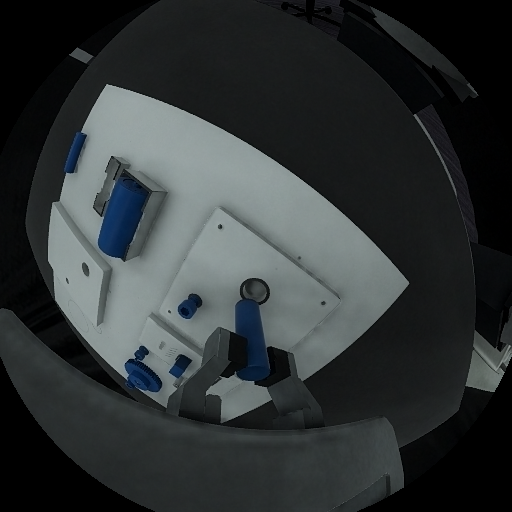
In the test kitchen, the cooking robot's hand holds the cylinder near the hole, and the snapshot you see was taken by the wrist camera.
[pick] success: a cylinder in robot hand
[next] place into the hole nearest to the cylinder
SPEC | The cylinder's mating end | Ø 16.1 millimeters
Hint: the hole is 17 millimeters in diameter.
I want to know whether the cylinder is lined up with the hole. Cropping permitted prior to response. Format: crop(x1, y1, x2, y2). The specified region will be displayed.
crop(160, 280, 300, 420)
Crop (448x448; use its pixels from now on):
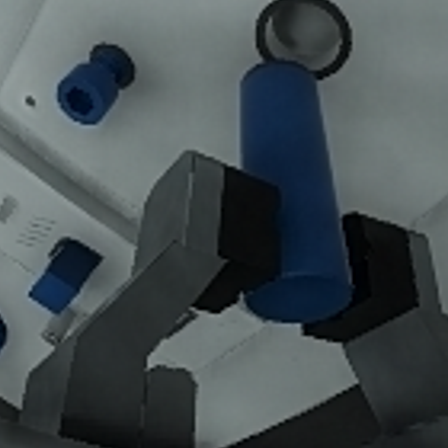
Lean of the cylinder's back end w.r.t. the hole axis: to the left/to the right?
right
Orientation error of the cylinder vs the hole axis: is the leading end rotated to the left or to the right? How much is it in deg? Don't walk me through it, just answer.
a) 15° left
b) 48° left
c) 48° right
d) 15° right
a
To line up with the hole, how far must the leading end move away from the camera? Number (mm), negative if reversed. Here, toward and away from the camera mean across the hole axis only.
-5
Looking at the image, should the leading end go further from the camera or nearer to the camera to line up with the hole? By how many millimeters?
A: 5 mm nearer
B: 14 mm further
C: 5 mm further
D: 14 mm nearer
A
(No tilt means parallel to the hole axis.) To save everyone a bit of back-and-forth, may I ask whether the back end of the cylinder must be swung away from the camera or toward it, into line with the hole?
Toward
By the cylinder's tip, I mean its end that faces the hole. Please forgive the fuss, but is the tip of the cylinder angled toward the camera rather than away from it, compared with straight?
Yes
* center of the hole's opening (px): (302, 38)
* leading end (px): (278, 87)
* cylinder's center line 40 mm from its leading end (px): (291, 249)
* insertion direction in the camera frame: [0.14, -0.26, 0.96]
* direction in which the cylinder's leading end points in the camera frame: [-0.09, -0.43, 0.90]
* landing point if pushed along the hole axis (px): (289, 56)
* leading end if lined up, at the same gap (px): (292, 68)
